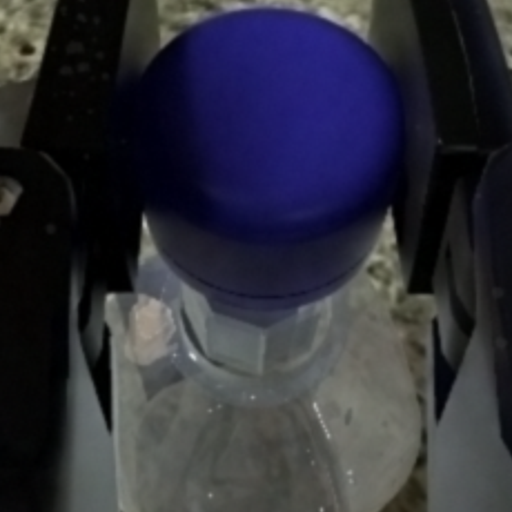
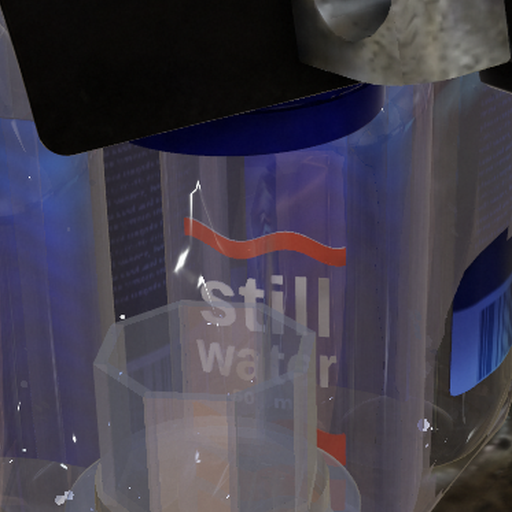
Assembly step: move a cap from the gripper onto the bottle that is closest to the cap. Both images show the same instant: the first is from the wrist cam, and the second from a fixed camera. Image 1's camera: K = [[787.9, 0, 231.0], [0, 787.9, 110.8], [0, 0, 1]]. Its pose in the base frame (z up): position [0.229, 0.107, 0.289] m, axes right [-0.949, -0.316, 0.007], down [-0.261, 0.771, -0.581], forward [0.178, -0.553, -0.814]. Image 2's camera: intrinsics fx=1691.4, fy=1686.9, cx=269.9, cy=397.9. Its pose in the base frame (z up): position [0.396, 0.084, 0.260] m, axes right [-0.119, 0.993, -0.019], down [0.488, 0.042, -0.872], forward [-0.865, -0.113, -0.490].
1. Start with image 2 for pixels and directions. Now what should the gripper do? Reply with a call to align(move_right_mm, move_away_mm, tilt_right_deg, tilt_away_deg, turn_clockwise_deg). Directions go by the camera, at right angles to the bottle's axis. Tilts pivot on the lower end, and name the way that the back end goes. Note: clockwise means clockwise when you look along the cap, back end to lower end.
align(-3.8, -0.3, 0, 1, 0)
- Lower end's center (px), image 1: [263, 197]
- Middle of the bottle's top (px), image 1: [258, 262]
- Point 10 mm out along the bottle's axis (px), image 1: [260, 232]
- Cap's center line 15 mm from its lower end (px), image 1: [267, 128]
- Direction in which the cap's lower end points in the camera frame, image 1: [0.01, 0.58, 0.81]
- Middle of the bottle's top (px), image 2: [206, 347]
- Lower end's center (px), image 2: [234, 101]
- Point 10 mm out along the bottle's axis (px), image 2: [202, 261]
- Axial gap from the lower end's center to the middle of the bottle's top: 27 mm
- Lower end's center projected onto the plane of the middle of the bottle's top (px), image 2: [242, 345]
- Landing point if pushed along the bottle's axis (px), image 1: [256, 285]
